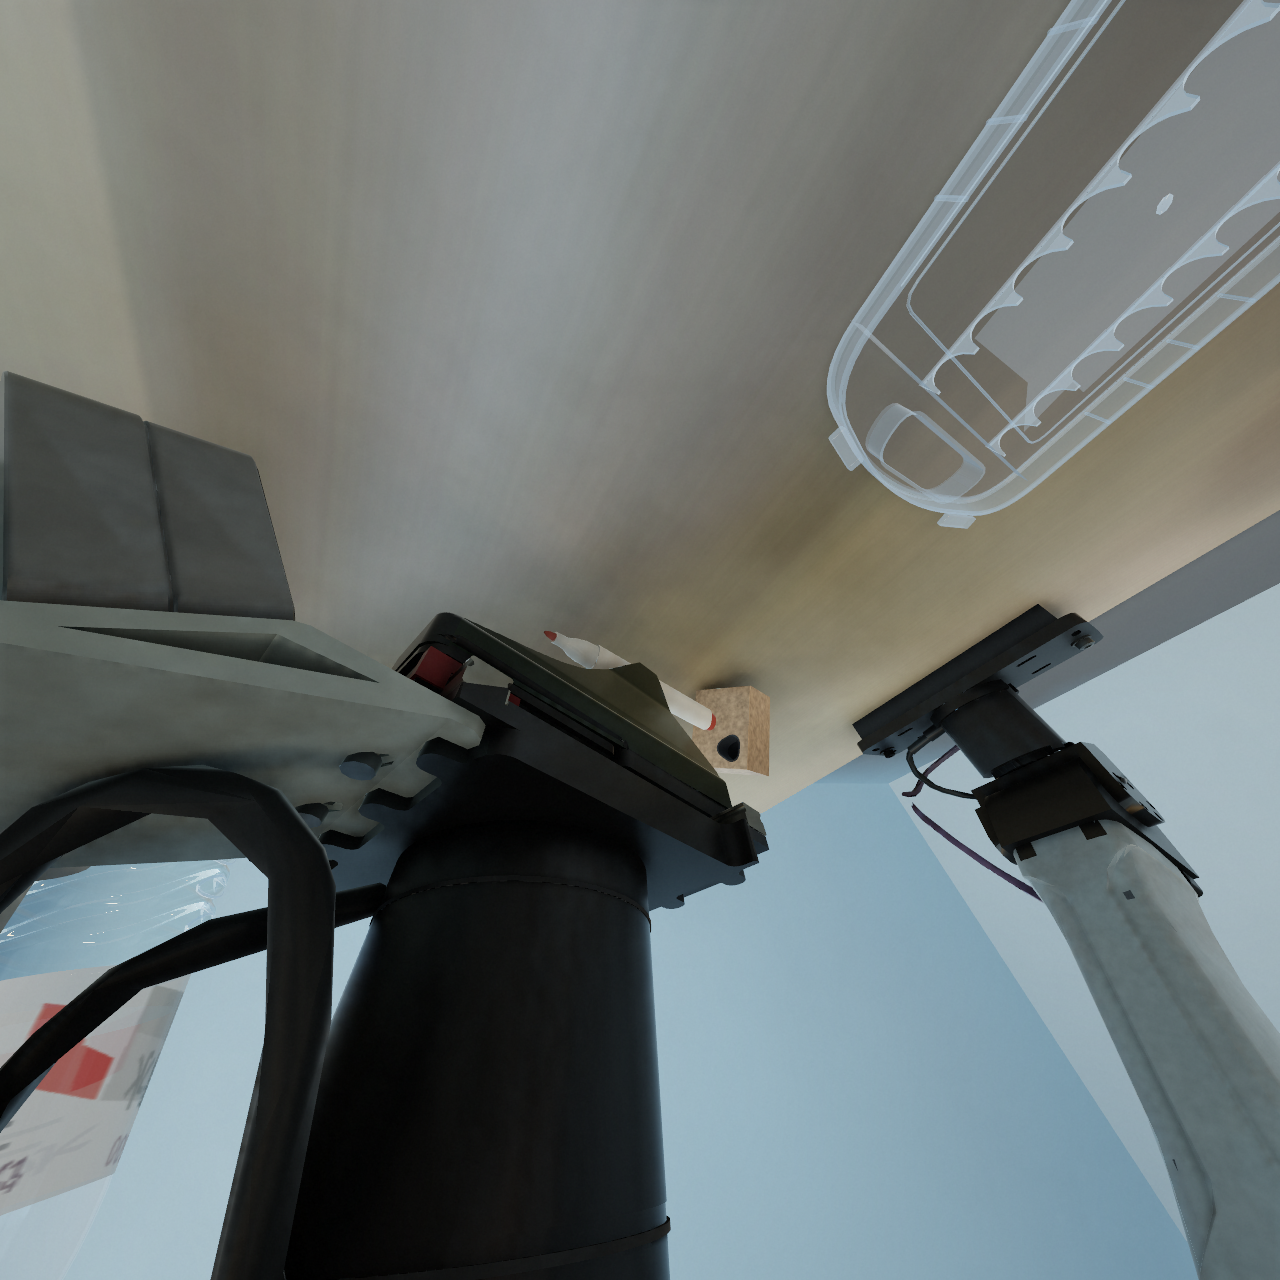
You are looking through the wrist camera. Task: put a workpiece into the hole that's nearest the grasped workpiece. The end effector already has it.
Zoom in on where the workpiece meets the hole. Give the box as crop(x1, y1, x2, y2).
crop(650, 650, 790, 790)
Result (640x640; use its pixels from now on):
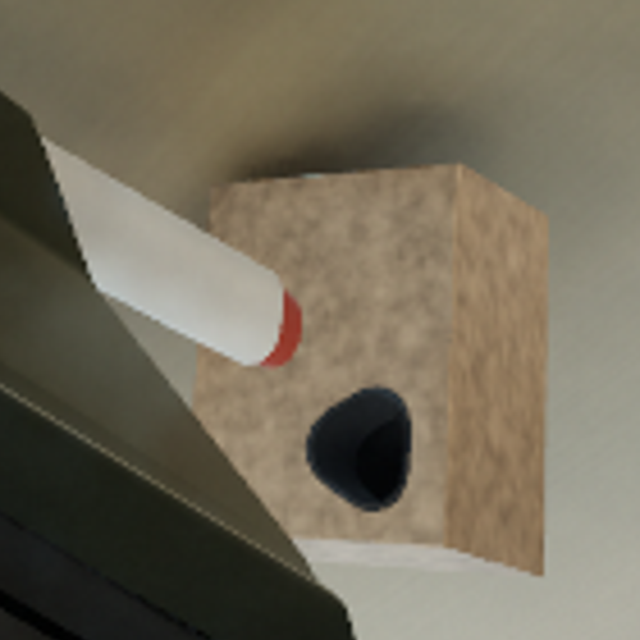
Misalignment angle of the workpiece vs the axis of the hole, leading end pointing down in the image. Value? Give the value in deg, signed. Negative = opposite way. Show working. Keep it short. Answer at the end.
Leading end at (274, 331)
30 mm back along its center line: (130, 253)
If it were straight, that would be at (136, 274)
The difference has a component of 18.3 px up in the image
At about 8.48 px/mm, that's 18.3 / 8.48 = 2.2 mm
Its back end leans asin(2.2 / 30) = 4° that way, so its leading end points down in the image
=> 4
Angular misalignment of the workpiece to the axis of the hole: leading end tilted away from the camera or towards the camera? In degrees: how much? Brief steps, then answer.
If it were straight, the workpiece would be seen about 35° from end-on
It's seen about 39° from end-on
Its back end leans 39 - 35 = 4° away from the camera, so its leading end points towards the camera
=> Towards, 4°
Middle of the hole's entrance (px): (362, 447)
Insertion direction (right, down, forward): [0.66, 0.36, 0.66]
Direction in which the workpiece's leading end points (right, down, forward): [0.67, 0.44, 0.59]
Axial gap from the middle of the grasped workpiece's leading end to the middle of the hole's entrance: 30.3 mm
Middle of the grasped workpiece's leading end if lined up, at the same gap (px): (242, 404)
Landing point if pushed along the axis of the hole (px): (390, 380)
